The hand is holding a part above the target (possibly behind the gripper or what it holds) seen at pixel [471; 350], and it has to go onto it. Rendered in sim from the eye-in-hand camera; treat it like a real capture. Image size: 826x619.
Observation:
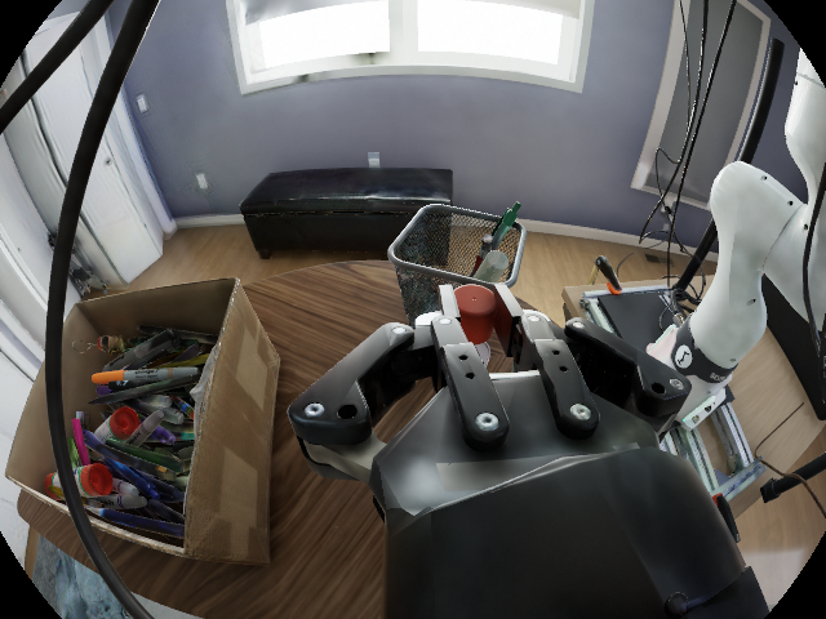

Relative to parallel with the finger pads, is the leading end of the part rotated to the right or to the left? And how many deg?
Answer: 1° left
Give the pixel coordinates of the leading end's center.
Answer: (469, 327)
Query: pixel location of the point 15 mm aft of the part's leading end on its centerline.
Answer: (472, 308)
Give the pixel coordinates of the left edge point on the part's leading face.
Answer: (446, 323)
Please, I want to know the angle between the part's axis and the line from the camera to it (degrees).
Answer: 45
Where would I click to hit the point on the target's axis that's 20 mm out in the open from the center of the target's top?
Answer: (476, 329)
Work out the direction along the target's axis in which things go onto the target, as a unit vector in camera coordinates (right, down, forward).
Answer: [0.00, 0.68, 0.73]
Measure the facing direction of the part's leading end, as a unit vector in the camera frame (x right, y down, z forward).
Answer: [0.01, 0.73, 0.68]
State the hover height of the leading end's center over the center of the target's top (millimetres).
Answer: 20.1
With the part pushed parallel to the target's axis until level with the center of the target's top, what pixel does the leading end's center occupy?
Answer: (465, 349)
